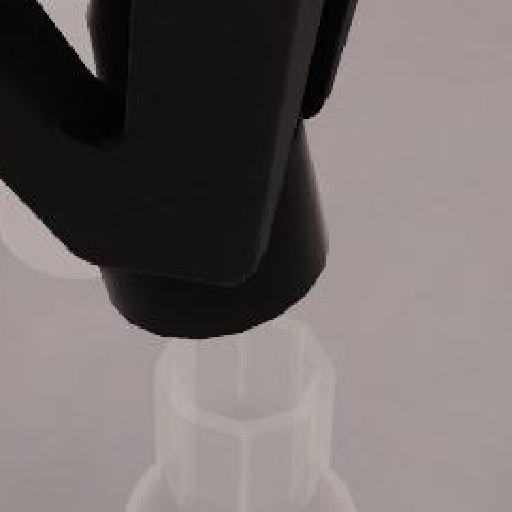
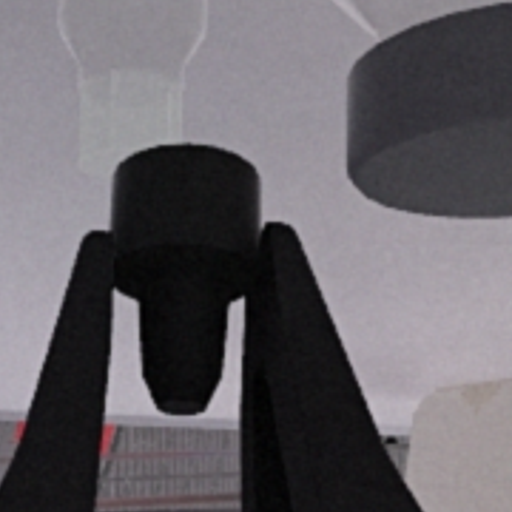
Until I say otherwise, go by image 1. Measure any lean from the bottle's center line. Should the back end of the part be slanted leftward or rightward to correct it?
It should be slanted rightward.
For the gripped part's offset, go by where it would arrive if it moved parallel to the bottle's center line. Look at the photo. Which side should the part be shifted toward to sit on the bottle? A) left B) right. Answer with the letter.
B
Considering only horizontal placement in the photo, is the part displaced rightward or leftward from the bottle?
It's displaced leftward.
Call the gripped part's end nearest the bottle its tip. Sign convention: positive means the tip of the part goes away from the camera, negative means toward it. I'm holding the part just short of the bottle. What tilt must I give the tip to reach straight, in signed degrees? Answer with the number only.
3
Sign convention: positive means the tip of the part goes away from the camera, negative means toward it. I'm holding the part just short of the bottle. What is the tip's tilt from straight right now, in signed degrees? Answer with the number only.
-3
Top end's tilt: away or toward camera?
away
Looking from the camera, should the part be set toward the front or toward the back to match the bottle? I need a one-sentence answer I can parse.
It should be set toward the front.
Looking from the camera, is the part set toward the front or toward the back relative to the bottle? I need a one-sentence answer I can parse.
It is set toward the back.
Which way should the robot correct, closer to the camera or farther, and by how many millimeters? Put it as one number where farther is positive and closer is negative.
-8.2 mm
